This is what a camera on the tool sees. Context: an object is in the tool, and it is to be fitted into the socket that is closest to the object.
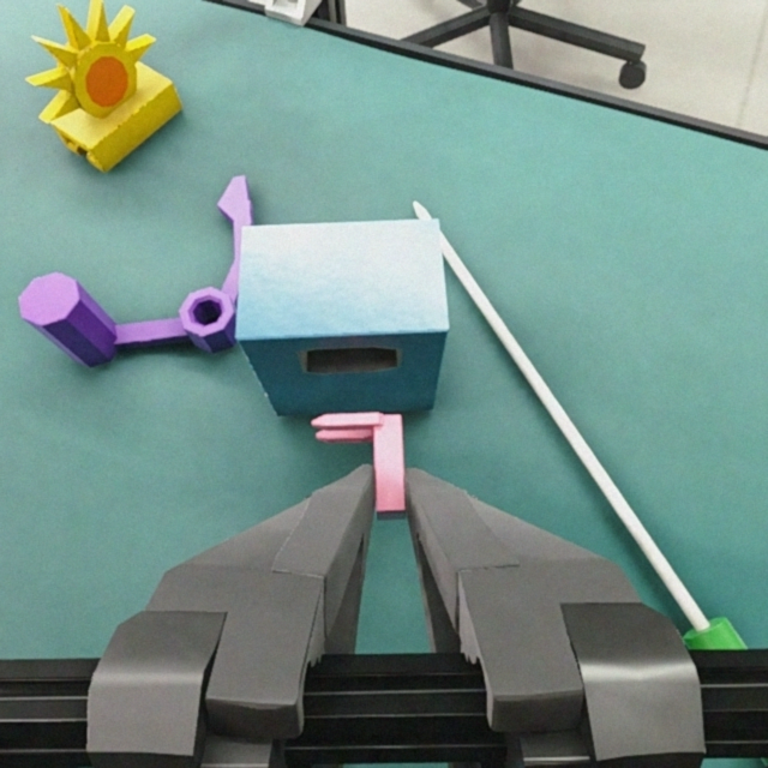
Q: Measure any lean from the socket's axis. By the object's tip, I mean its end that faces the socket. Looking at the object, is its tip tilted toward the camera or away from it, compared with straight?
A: away
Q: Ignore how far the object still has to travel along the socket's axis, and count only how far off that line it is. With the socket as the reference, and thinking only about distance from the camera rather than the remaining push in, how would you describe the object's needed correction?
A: Closer to the camera
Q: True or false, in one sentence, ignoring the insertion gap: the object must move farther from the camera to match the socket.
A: False, it must not move farther from the camera.
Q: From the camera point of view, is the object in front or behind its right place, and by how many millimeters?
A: Behind, 6.9 mm
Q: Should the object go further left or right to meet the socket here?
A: left
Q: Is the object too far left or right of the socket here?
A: right
